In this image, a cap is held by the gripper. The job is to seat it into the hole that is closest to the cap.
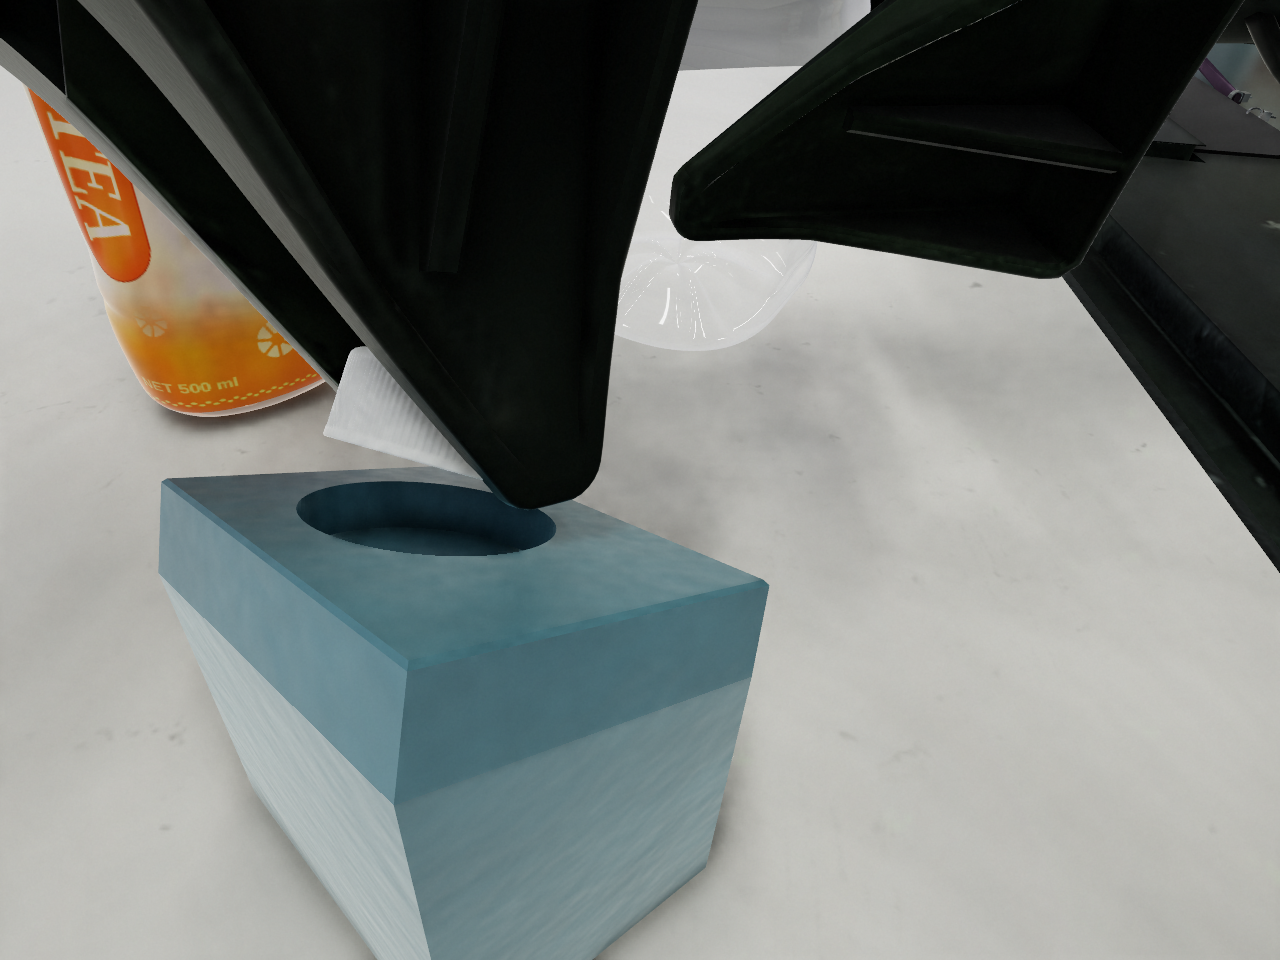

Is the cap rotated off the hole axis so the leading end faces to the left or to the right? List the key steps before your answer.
Leading end at (435, 466)
10 mm back along its center line: (455, 396)
If it were straight, that would be at (442, 394)
The difference has a component of 13.2 px to the right
At about 7.51 px/mm, that's 13.2 / 7.51 = 1.8 mm
Its back end leans asin(1.8 / 10) = 10° that way, so its leading end points to the left
Final answer: left
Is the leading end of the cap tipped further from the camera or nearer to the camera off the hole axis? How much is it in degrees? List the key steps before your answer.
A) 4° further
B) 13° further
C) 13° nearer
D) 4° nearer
If it were straight, the cap would be seen about 77° from end-on
It's seen about 90° from end-on
Its back end leans 90 - 77 = 13° further from the camera, so its leading end points nearer to the camera
Final answer: C
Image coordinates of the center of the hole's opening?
(431, 514)
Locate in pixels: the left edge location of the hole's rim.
(298, 502)
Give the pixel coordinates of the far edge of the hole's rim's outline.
(434, 483)
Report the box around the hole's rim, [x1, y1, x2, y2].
[297, 481, 555, 556]
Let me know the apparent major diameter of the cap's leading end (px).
225
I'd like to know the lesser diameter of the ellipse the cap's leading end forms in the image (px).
2
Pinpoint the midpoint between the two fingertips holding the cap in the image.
(427, 465)
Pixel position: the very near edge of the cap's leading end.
(440, 468)
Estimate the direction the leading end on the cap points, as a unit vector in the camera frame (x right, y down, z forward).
[-0.27, 0.96, -0.04]
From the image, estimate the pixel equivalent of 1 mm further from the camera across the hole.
2.0
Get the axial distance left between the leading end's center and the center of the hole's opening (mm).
6.6
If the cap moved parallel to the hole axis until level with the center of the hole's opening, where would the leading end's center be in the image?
(430, 512)
